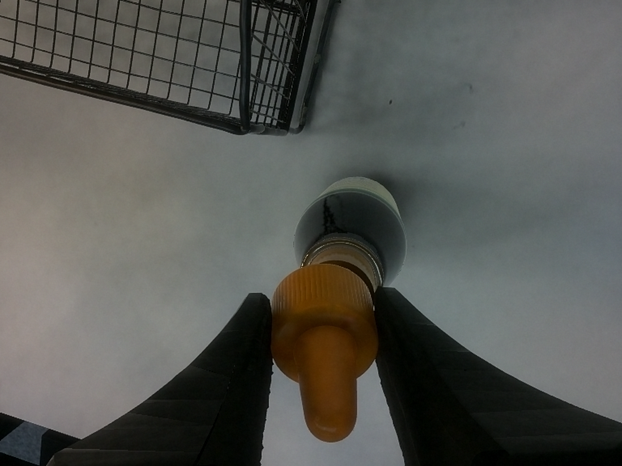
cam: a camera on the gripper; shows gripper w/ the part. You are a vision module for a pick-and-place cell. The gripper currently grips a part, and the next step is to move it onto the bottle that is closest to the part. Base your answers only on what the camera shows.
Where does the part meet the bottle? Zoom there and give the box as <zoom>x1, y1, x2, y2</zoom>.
<zoom>140, 156, 450, 466</zoom>
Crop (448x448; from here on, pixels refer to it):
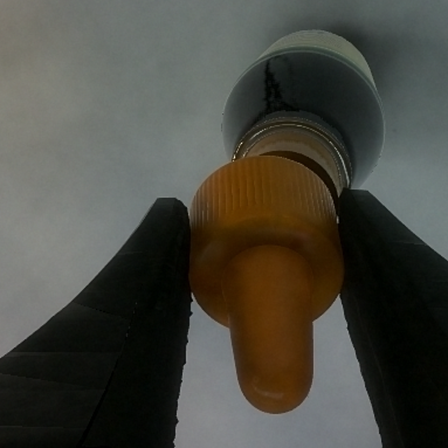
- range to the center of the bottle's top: 13.6 cm
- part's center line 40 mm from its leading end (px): x=274, y=368
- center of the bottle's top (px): x=283, y=203
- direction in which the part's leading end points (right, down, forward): [-0.03, -0.43, 0.90]
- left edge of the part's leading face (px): x=190, y=204
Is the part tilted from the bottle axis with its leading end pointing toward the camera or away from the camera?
toward
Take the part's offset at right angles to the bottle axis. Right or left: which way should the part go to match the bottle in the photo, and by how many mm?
Right, 3.7 mm
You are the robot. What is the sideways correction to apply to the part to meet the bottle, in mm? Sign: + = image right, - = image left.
+3.7 mm
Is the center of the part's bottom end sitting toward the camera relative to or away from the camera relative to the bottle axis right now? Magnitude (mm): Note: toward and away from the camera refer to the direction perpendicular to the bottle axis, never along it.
away, 1.3 mm
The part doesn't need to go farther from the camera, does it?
No, it doesn't.
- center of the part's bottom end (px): x=261, y=216
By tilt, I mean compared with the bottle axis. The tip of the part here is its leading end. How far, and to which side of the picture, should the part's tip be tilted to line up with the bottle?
13.1° to the right
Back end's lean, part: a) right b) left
a
